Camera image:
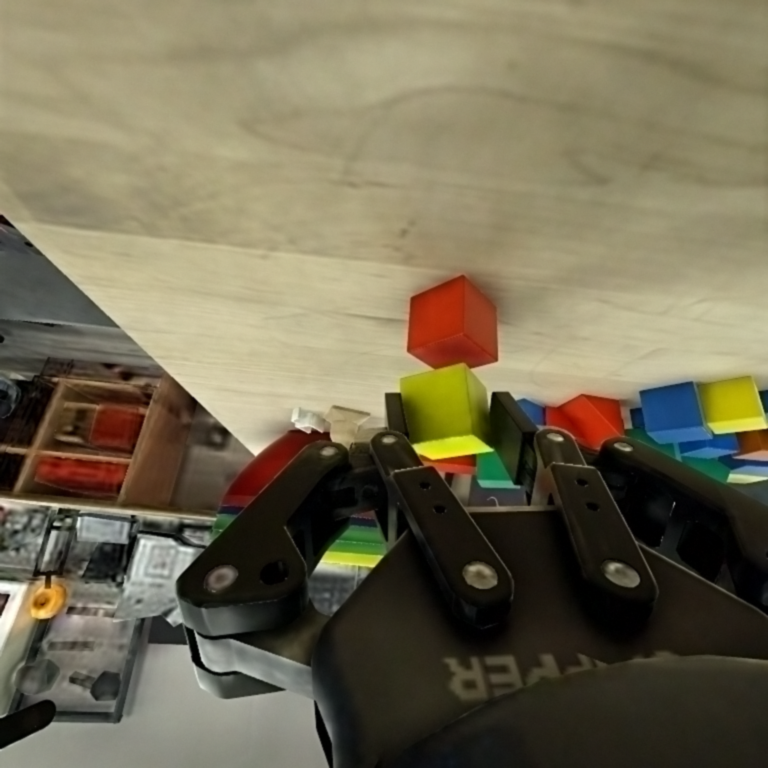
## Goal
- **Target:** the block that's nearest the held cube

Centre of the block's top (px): (452, 357)
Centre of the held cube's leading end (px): (444, 382)
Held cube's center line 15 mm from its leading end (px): (447, 415)
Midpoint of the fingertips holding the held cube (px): (444, 411)
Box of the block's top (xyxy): [405, 333, 499, 376]
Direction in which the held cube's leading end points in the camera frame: [-0.02, -0.92, 0.40]
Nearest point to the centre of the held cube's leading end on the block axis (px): (452, 382)
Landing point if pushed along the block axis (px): (444, 357)

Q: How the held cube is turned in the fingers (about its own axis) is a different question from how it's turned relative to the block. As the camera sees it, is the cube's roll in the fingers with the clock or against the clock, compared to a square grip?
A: against the clock

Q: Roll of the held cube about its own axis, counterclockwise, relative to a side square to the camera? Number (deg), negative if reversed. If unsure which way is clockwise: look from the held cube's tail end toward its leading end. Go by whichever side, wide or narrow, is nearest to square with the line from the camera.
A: 20

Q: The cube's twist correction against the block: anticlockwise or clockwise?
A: The twist correction is anticlockwise.

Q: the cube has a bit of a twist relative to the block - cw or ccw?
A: cw

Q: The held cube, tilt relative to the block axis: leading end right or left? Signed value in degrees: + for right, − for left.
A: -6

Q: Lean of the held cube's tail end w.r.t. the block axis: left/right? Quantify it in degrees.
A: 6° right
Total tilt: 6°
